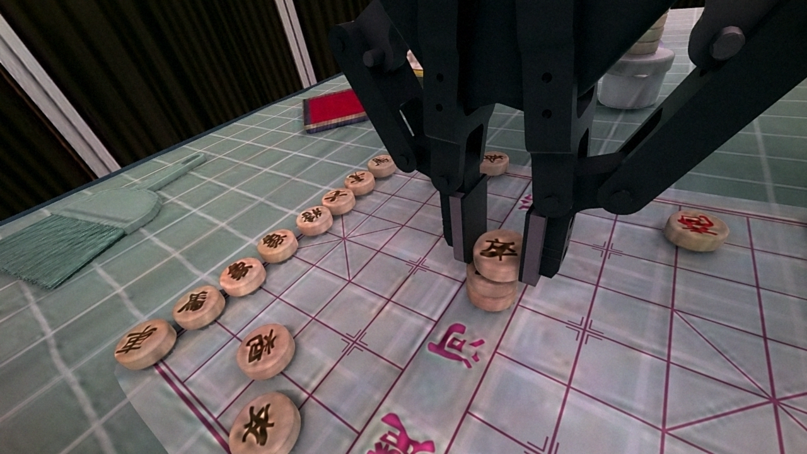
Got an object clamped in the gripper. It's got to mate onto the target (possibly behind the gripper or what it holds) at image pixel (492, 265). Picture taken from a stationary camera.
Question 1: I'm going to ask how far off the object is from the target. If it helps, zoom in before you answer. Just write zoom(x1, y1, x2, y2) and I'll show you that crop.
zoom(440, 220, 580, 360)
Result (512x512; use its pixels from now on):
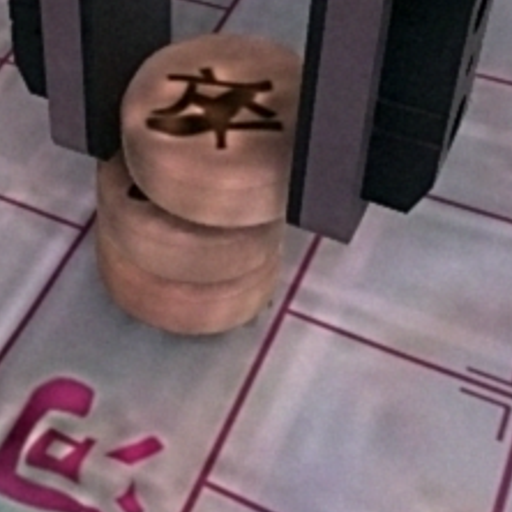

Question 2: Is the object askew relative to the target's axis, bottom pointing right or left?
Right

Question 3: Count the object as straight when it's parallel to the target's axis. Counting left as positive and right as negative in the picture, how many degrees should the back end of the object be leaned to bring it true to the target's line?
-2°

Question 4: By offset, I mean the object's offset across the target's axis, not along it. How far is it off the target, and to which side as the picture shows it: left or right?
4 mm to the right

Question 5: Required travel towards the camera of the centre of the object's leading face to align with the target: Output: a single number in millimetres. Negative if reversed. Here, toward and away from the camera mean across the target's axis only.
-2

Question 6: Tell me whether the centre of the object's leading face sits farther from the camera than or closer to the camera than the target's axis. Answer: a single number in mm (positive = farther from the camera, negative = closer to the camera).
-2

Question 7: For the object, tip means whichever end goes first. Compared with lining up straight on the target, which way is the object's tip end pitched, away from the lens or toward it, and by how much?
Away from the lens, 5°

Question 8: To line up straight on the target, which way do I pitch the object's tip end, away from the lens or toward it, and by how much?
Toward the lens, 5°
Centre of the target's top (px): (191, 165)
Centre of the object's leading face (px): (225, 152)
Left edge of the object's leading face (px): (125, 148)
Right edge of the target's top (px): (292, 172)
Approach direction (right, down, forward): [0.15, 0.77, 0.62]
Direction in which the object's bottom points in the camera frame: [0.21, 0.72, 0.66]
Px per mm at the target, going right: 7.9
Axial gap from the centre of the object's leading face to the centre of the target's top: 5 mm
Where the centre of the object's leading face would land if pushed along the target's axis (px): (223, 178)
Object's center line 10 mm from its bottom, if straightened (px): (228, 94)
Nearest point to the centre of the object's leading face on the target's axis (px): (192, 139)
